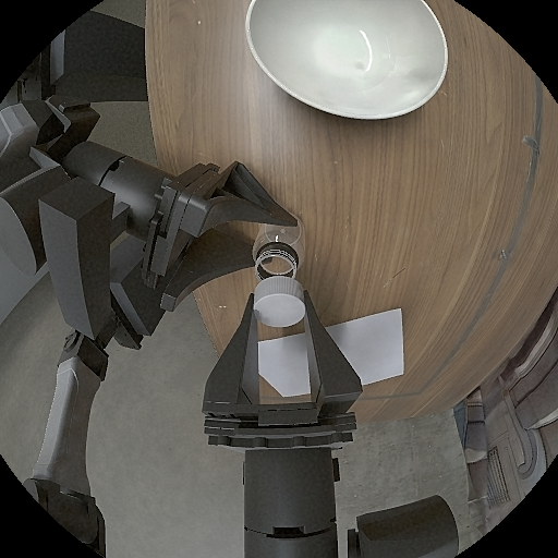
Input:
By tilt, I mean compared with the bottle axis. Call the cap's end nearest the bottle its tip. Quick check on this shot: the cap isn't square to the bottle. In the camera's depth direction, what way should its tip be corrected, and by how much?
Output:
Away from the camera, 5°

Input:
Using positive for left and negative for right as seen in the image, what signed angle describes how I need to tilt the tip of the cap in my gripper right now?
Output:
-7°

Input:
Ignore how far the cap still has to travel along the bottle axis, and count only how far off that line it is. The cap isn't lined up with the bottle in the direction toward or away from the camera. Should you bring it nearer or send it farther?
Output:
Nearer

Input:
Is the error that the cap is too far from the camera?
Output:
Yes

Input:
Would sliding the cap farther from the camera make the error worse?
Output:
Yes

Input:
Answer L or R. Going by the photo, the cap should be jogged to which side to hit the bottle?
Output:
L
